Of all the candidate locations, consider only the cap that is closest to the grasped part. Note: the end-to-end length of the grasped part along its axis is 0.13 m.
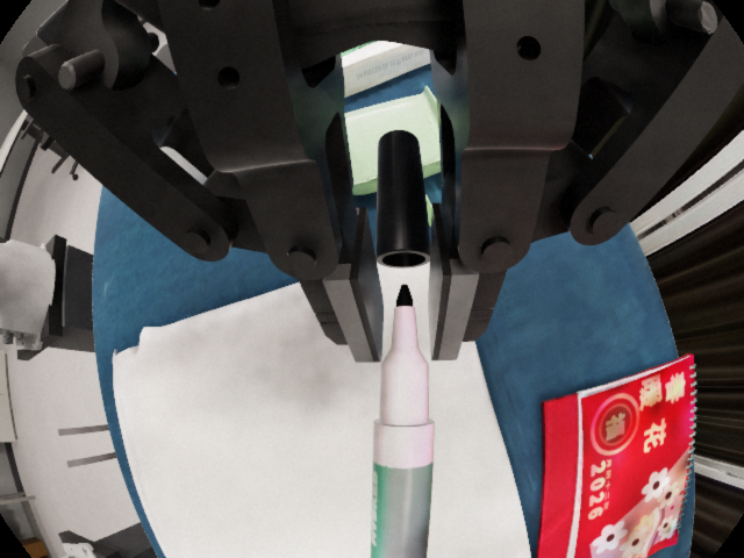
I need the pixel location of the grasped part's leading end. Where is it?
(404, 285)

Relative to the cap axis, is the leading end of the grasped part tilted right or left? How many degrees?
Right, 1 degree

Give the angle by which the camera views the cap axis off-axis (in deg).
71 degrees

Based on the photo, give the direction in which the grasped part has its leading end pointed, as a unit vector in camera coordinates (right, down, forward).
[0.02, -0.96, 0.28]

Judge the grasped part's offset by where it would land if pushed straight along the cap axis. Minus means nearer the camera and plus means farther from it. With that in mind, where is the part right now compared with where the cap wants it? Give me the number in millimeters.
-6.2 mm

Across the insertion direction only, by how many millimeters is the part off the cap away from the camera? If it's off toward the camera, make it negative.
-6.2 mm

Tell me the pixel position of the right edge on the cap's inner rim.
(425, 259)

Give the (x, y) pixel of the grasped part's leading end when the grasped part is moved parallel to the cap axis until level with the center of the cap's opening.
(403, 252)

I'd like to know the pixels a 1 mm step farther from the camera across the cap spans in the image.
1.1

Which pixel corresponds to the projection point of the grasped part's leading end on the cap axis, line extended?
(404, 290)

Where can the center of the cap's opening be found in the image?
(403, 260)

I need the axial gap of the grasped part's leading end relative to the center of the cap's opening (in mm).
8.8 mm

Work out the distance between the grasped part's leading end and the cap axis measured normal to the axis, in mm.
6.2 mm
